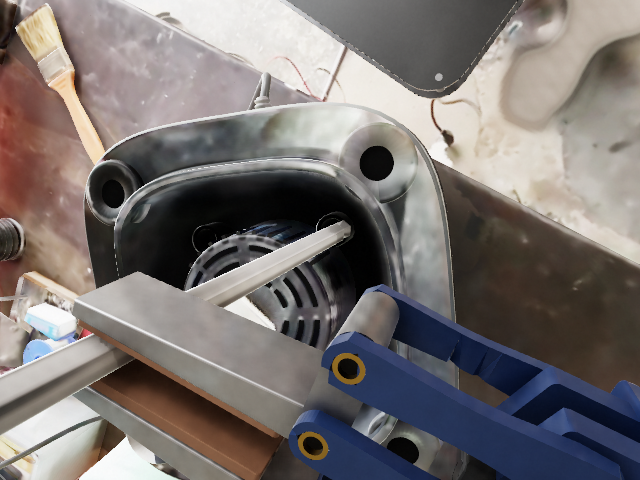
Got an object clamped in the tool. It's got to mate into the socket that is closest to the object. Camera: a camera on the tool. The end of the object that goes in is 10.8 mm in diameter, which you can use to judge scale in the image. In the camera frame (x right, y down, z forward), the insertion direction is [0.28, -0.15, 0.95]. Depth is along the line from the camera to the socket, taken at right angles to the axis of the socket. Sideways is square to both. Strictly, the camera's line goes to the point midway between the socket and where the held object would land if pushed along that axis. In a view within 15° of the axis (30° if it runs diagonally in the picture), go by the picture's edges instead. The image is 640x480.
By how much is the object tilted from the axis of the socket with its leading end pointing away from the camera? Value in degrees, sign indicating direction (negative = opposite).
-7
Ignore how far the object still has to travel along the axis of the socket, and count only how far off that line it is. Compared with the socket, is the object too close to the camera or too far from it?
Too close
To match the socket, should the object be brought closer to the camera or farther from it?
Farther
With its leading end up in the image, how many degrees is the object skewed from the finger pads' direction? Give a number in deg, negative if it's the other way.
0
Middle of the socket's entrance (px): (332, 230)
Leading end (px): (344, 228)
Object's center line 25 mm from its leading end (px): (329, 236)
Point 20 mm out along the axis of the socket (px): (322, 235)
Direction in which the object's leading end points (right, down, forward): [0.38, -0.19, 0.91]
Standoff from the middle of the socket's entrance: 1.7 mm
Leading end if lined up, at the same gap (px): (331, 231)
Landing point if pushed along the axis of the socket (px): (345, 228)
